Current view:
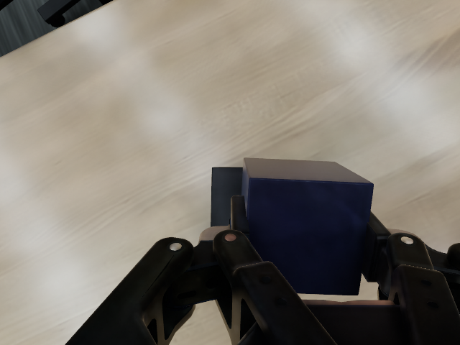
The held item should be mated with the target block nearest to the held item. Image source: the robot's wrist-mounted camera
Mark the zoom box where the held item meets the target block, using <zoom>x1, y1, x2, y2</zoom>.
<zoom>160, 105, 400, 345</zoom>
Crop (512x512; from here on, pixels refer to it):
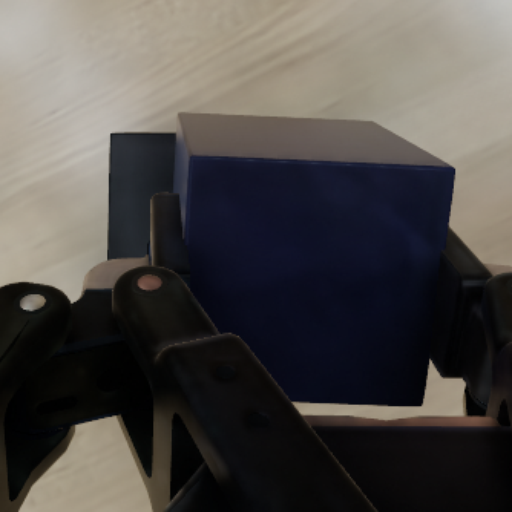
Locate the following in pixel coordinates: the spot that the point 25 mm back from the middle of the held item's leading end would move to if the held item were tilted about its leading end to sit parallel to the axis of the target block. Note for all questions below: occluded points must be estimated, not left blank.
[275, 209]
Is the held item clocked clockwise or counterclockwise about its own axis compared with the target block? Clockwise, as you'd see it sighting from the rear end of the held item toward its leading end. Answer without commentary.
Clockwise
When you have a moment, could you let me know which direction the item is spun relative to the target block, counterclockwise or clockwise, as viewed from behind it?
Clockwise
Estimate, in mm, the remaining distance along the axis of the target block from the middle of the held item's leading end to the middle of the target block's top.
Can't tell exactly from nearly end-on: about 7 to 29 mm. A look from the side would help.
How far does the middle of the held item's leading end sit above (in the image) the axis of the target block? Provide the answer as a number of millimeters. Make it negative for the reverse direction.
10.9
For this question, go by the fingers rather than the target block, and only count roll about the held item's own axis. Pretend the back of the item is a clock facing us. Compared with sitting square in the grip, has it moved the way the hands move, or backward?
It has moved the way the hands move, 2°.
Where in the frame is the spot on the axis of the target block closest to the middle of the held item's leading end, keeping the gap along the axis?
[225, 252]
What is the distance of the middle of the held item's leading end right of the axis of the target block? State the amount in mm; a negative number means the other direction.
11.0
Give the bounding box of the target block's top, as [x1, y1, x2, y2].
[104, 131, 348, 376]
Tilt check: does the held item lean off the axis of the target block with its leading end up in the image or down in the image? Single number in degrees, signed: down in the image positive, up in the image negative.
-18
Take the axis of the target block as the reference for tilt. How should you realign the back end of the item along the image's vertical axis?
Tilt it up
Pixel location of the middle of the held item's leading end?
[267, 210]
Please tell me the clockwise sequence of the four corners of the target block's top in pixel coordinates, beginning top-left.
[108, 131], [345, 131], [348, 376], [104, 368]
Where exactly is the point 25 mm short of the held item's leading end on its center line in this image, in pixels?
[285, 243]
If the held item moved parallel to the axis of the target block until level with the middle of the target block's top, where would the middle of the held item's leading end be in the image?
[264, 210]
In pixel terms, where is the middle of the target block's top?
[224, 250]
